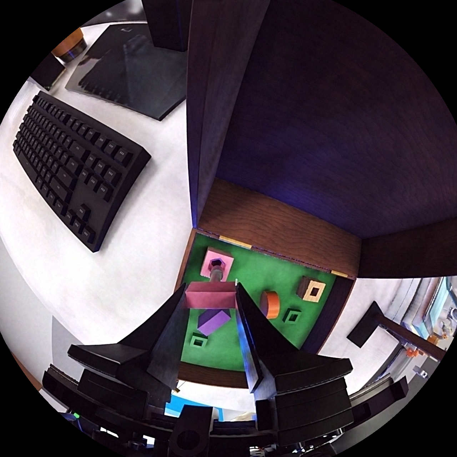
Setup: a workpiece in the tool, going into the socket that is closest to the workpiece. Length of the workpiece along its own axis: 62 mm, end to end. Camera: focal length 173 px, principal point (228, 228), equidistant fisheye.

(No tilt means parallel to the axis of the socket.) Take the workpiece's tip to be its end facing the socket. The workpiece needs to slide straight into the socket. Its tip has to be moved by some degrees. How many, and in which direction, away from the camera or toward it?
2 degrees, toward the camera.
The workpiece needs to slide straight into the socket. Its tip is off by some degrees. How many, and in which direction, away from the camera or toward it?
2 degrees, away from the camera.
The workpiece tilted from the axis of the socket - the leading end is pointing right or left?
Right
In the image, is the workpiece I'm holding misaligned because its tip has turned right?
Yes
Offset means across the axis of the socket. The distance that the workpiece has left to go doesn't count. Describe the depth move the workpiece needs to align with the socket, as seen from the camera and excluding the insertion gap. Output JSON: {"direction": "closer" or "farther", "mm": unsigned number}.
{"direction": "closer", "mm": 1.9}
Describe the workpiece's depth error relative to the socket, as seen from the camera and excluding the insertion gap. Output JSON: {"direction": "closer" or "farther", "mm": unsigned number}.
{"direction": "farther", "mm": 1.9}
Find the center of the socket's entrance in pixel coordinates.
(216, 266)
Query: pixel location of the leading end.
(217, 271)
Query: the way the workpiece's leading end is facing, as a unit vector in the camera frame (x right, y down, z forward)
[0.00, -0.05, 1.00]
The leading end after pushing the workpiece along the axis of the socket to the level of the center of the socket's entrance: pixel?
(217, 268)
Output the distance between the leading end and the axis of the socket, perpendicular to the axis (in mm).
1.9 mm
